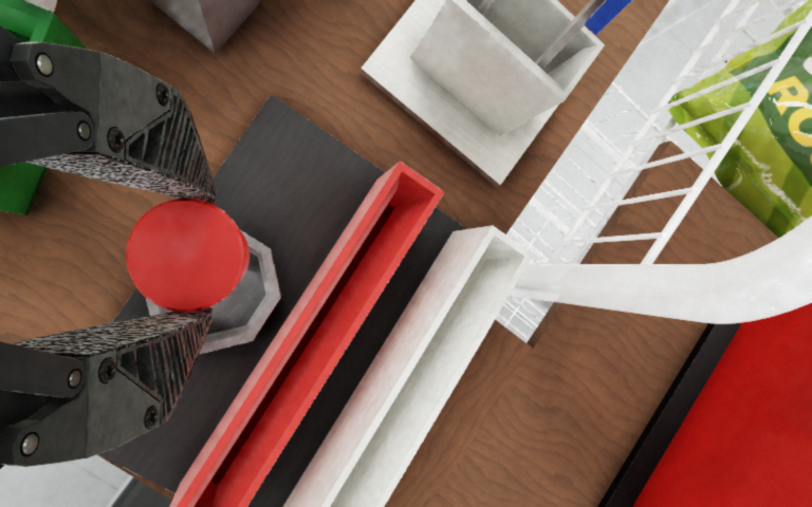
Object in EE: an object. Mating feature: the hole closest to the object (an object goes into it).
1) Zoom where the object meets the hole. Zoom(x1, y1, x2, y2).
zoom(90, 120, 360, 390)
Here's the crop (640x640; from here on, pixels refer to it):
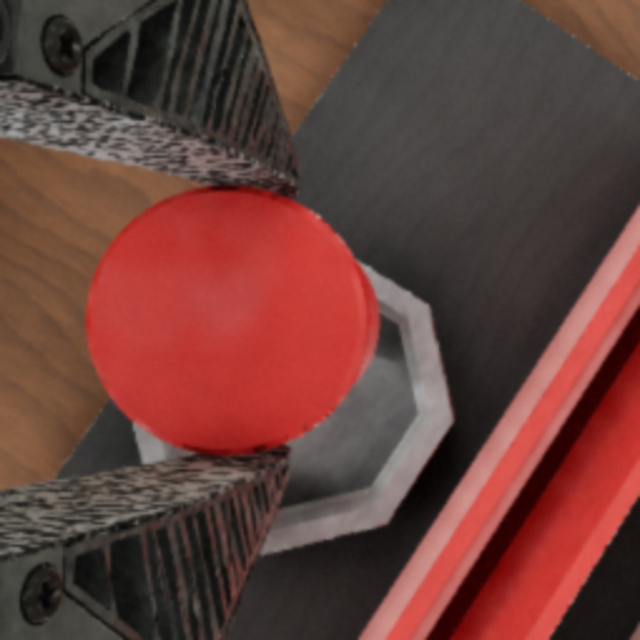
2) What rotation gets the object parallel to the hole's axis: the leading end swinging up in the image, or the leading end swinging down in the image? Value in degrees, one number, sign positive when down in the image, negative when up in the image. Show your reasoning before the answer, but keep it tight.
Leading end at (285, 321)
30 mm back along its center line: (233, 320)
If it were straight, that would be at (259, 321)
The difference has a component of 0.6 px up in the image
At about 6.65 px/mm, that's 0.6 / 6.65 = 0.1 mm
Its tail end leans asin(0.1 / 30) = 0° that way
Final answer: 0
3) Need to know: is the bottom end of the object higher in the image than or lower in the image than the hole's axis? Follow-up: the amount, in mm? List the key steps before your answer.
Leading end at (285, 321), hole at (291, 395)
Gap along the axis ≈ 10.9 mm
Pushed straight in, it lands at (293, 321)
Its miss has a component of 73.5 px up in the image
Scale that way ≈ 5.51 px/mm
Offset = 73.5 / 5.51 = 13.3 mm
Final answer: 13.3 mm higher
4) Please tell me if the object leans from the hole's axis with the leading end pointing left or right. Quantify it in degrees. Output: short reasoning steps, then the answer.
Leading end at (285, 321)
30 mm back along its center line: (233, 320)
If it were straight, that would be at (259, 321)
The difference has a component of 25.6 px left
At about 7.06 px/mm, that's 25.6 / 7.06 = 3.6 mm
Its tail end leans asin(3.6 / 30) = 7° that way, so its leading end points right
Final answer: 7° right
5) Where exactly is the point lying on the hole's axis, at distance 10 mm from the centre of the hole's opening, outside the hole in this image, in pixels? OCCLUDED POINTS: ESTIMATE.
(284, 398)
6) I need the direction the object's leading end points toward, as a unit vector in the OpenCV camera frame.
[-0.10, 0.01, 0.99]
